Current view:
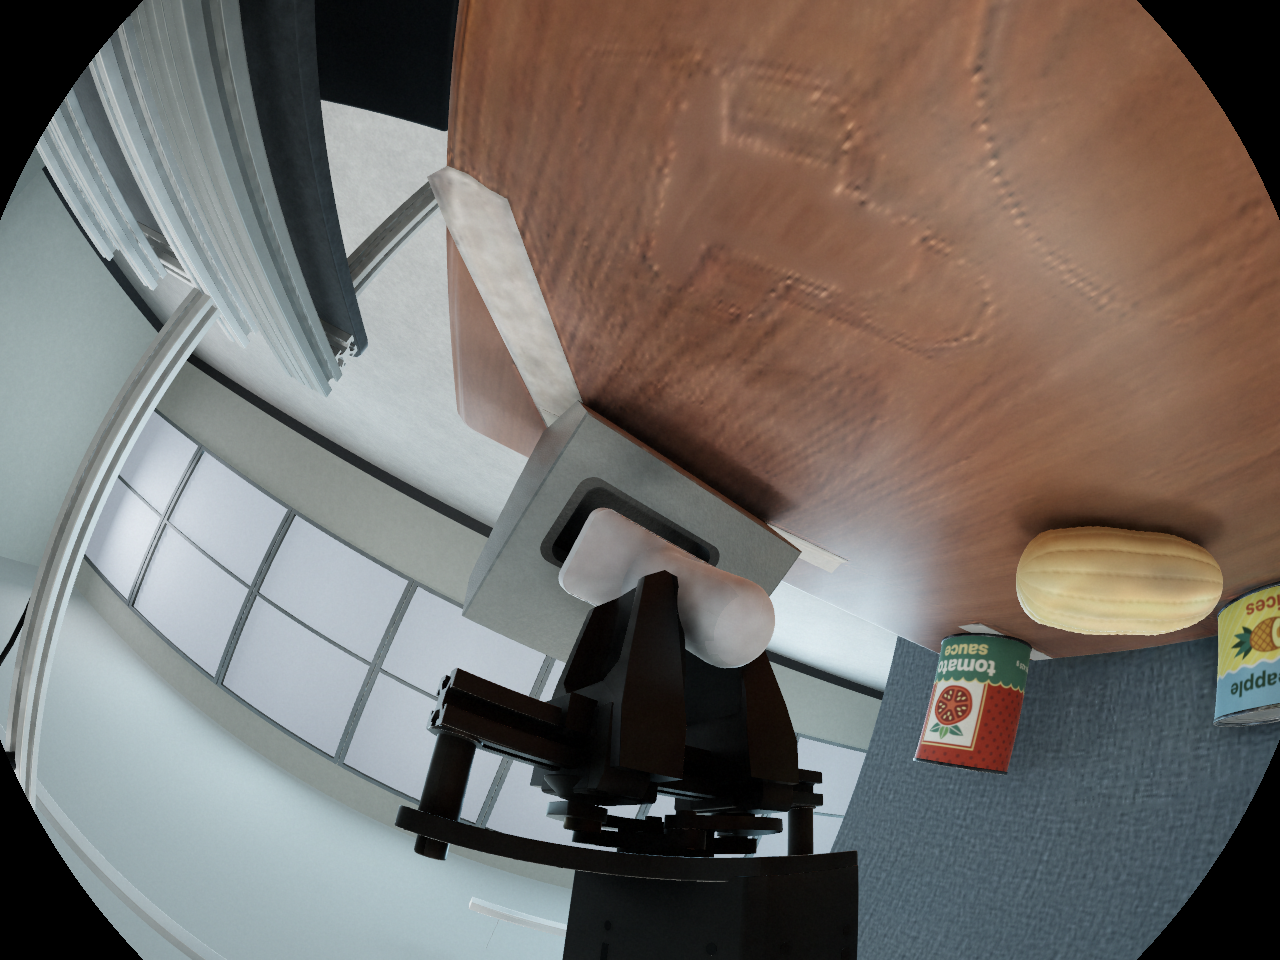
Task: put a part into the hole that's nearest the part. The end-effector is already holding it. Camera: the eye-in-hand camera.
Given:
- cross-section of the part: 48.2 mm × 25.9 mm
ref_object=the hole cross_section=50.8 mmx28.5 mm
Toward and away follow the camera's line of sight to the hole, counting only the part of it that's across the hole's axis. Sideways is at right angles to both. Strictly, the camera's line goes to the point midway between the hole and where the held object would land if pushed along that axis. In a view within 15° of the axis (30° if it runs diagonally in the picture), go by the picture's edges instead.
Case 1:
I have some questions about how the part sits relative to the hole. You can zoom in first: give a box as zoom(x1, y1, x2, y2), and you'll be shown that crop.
zoom(420, 360, 860, 800)
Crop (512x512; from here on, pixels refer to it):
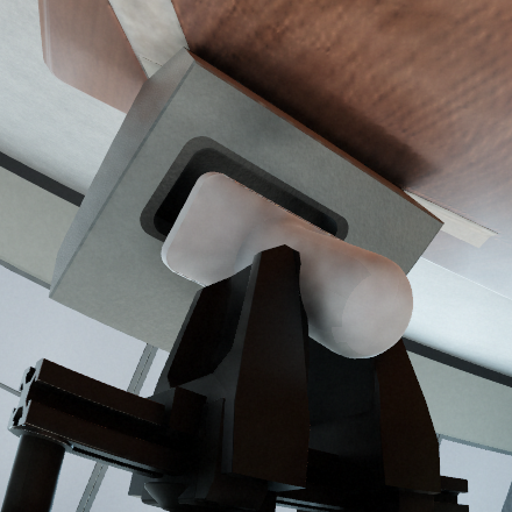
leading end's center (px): (259, 253)
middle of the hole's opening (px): (249, 226)
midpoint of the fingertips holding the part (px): (302, 281)
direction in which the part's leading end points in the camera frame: [-0.40, -0.03, 0.92]
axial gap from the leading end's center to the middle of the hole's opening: 1.91 cm
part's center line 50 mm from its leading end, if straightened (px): (323, 378)
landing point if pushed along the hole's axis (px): (243, 223)

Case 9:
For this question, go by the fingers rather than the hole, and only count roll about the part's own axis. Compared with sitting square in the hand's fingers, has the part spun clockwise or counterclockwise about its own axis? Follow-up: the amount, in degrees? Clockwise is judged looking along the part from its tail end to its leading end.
counterclockwise, 0.5 degrees

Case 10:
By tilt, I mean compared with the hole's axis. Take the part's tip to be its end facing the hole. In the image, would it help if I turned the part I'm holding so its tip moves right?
Yes

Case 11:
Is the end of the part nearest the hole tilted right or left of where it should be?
left

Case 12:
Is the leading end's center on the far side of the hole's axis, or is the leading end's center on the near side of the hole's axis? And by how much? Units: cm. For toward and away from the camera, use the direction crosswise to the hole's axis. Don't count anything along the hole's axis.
near side, 0.16 cm

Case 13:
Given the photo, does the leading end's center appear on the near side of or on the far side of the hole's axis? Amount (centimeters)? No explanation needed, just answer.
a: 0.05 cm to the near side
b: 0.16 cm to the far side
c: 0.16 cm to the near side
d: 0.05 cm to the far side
c

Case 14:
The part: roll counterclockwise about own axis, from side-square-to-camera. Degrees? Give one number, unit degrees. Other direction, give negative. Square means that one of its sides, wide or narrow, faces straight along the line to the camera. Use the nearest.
0.7

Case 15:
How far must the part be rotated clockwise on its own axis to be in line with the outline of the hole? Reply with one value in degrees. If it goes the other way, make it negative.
0.3

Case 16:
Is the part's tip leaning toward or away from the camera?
It's leaning away from the camera.
